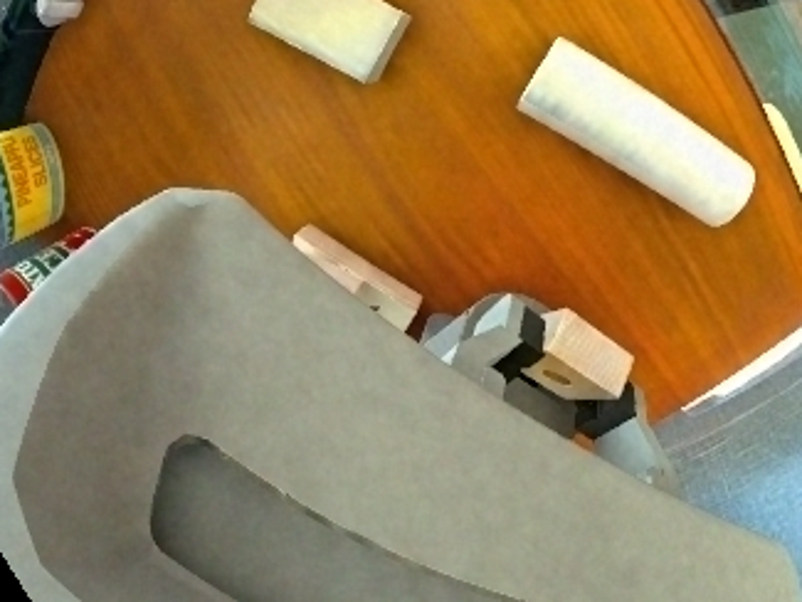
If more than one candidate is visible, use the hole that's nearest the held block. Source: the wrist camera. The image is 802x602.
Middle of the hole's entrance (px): x=532, y=366
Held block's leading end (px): x=541, y=360
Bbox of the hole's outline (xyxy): [493, 327, 567, 404]
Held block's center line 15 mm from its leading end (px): x=566, y=358
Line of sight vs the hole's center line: 45 degrees
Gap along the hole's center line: 6.9 mm
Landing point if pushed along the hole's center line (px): x=528, y=367
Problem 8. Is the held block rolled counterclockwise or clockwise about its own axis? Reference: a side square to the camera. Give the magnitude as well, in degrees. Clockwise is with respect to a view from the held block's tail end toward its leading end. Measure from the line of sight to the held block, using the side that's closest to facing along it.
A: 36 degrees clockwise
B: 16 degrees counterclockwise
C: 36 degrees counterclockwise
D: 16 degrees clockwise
A
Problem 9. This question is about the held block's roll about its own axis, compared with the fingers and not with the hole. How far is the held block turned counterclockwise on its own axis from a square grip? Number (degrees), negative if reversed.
1
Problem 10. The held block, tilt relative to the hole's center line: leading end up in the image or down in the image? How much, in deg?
12 degrees up
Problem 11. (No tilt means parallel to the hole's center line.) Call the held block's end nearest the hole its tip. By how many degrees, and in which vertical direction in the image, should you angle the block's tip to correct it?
12° down
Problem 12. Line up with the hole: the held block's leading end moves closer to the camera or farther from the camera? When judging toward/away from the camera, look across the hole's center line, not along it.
Farther
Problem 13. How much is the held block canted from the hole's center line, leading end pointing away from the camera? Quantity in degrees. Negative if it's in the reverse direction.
17
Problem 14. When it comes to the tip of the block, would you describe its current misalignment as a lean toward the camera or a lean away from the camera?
Away
